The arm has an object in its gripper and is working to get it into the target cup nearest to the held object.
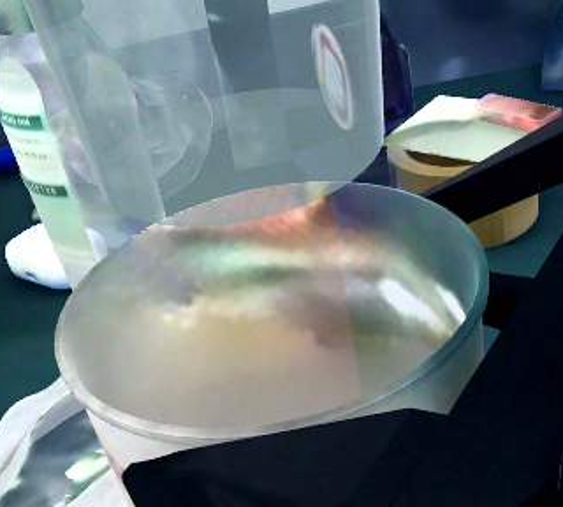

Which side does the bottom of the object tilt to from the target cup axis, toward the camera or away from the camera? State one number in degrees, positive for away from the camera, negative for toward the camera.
2
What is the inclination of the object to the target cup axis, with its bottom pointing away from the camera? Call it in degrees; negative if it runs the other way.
2
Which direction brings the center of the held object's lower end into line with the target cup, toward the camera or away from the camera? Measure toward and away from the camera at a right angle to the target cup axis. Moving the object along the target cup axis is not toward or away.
away
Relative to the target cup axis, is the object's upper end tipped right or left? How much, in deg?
right, 1°
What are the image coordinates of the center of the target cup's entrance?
[270, 284]
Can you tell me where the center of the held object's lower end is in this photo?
[241, 148]
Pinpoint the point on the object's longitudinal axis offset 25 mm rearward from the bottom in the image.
[211, 14]
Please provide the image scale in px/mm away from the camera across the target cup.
2.7
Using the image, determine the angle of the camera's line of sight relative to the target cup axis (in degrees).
57°
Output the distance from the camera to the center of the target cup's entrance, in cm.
18.3 cm
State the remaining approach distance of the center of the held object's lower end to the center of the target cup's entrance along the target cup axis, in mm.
31.9 mm
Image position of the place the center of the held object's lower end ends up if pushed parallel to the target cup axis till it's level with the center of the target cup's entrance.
[274, 292]
